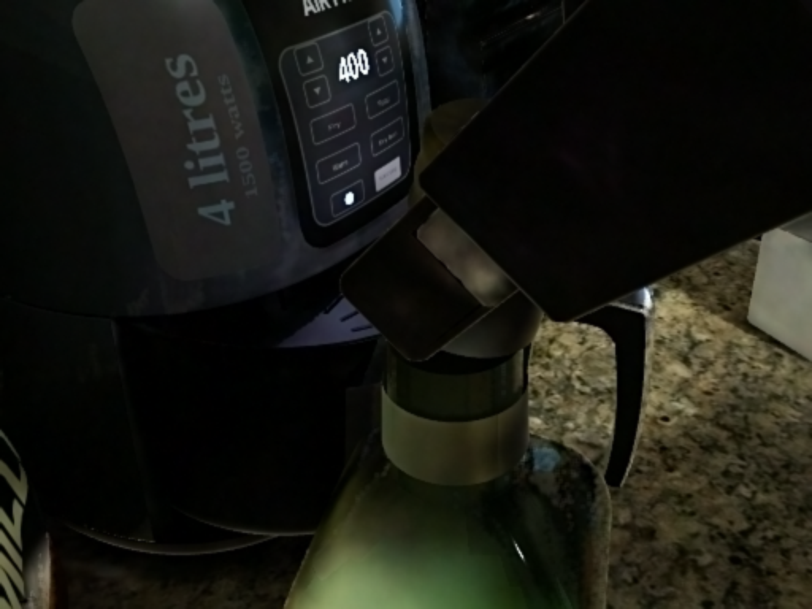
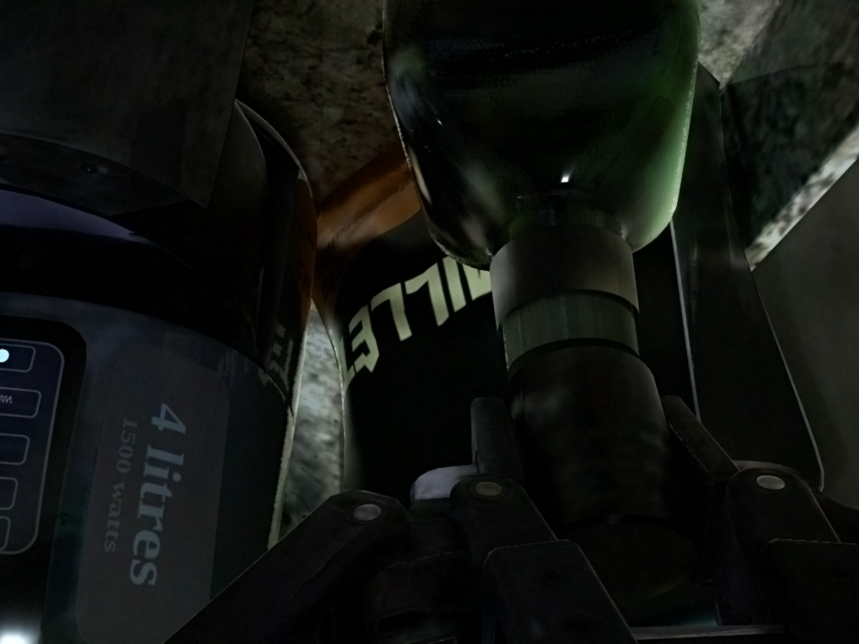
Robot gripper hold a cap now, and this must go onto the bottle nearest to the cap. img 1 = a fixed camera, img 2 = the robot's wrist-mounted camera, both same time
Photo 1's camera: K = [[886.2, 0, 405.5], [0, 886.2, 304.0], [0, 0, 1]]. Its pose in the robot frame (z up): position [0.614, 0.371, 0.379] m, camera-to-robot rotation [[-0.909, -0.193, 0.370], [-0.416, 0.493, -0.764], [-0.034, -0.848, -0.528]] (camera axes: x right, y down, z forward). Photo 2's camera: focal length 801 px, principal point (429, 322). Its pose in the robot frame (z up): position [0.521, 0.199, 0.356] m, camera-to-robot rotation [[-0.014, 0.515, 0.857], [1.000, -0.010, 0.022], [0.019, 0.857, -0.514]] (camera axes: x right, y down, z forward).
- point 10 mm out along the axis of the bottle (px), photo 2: (578, 414)
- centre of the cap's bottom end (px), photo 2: (578, 397)
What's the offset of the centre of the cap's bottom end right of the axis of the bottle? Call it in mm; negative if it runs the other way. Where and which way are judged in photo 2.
0.3
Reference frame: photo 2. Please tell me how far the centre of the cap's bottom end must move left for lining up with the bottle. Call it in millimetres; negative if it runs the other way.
0.3
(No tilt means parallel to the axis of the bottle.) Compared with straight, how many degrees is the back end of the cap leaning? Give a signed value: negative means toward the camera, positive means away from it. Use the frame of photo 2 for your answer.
-14°
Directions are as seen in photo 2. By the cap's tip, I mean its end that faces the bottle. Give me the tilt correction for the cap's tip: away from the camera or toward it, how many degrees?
Toward the camera, 14°
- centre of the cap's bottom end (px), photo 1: (463, 305)
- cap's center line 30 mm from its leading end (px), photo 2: (603, 529)
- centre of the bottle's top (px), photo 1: (454, 334)
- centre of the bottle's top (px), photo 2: (573, 370)
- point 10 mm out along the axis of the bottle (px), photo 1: (453, 292)
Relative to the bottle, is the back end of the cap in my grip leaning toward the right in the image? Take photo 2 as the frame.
Yes
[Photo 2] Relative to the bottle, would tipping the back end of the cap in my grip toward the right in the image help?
No
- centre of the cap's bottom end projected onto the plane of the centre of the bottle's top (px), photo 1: (463, 336)
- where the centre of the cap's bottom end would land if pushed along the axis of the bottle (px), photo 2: (574, 366)
